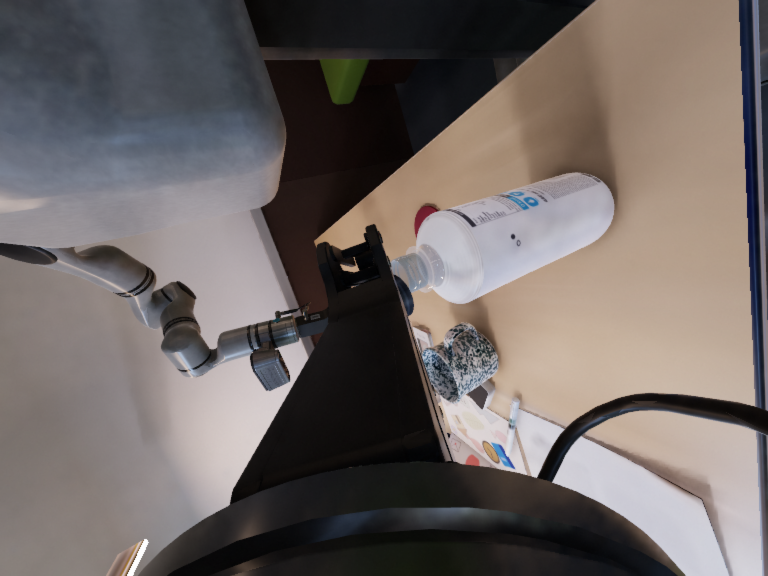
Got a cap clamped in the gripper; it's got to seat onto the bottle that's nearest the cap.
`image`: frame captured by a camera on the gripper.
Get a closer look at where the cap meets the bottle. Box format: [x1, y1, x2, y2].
[340, 230, 440, 330]
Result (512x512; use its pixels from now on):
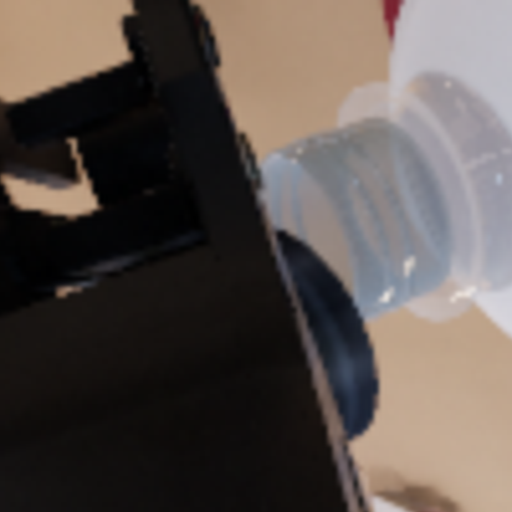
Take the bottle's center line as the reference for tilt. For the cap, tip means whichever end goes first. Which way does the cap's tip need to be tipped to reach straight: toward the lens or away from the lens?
Toward the lens, by 7.8°.
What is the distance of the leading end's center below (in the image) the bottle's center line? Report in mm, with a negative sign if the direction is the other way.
10.6
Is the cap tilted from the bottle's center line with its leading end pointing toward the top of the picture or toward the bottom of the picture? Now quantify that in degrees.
Up, 5.2 degrees
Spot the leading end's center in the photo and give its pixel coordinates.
(296, 333)
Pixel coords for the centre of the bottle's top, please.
(301, 242)
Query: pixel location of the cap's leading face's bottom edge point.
(349, 440)
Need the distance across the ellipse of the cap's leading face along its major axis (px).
240 px
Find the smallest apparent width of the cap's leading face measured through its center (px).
125 px
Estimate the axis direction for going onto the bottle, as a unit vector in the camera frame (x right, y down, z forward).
[0.86, -0.34, 0.37]
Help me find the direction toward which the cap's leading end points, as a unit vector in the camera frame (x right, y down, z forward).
[0.77, -0.40, 0.49]
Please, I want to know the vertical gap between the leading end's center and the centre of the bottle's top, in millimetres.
4.4 mm
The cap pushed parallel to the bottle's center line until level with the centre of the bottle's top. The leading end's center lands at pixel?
(325, 321)
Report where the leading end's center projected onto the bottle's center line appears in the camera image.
(272, 253)
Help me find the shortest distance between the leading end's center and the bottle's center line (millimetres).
10.8 mm
